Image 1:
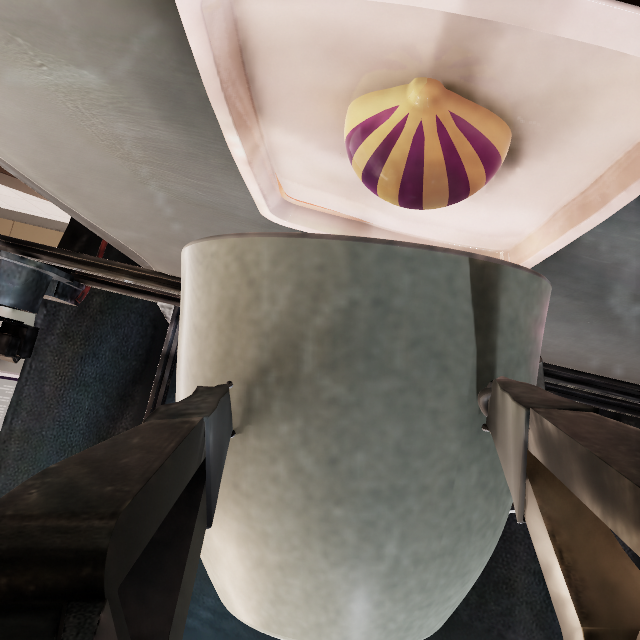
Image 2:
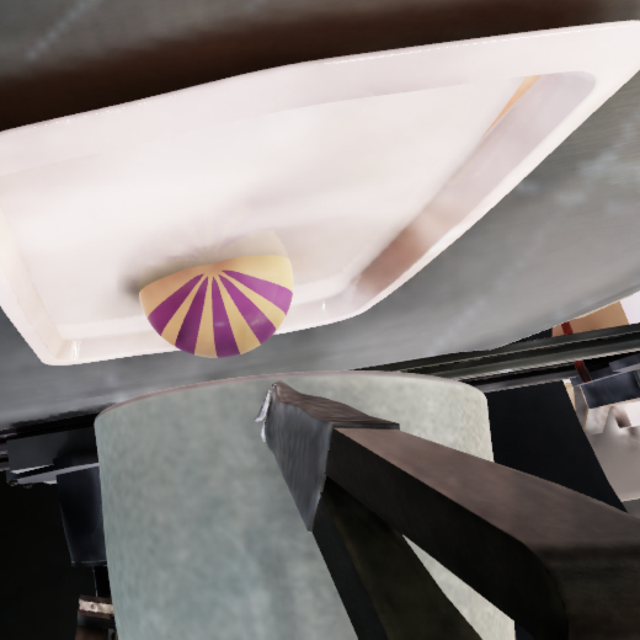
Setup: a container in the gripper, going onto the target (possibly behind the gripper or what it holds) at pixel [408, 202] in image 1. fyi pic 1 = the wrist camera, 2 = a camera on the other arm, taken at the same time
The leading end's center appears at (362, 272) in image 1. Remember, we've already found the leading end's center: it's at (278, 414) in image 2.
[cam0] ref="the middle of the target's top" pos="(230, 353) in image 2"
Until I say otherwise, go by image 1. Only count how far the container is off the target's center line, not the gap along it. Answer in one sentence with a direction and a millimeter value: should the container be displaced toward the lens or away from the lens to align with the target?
It should be displaced 9.0 mm toward the lens.

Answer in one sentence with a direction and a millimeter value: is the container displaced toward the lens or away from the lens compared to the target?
It is displaced 9.0 mm away from the lens.

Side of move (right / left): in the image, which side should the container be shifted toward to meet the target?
Right

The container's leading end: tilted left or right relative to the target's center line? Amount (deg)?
left, 8°

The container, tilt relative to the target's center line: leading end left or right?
left

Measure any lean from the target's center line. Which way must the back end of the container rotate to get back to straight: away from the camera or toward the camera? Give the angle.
Toward the camera, 4°

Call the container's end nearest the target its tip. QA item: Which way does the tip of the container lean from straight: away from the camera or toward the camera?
The tip leans 4° toward the camera.
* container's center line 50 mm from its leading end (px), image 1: (348, 415)
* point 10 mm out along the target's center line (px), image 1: (401, 230)
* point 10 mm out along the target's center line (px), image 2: (236, 380)
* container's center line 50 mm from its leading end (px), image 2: (296, 574)
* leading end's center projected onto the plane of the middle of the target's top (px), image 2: (261, 343)
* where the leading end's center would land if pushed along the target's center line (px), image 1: (378, 205)

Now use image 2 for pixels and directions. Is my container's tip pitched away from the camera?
Yes.

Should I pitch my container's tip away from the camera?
No.
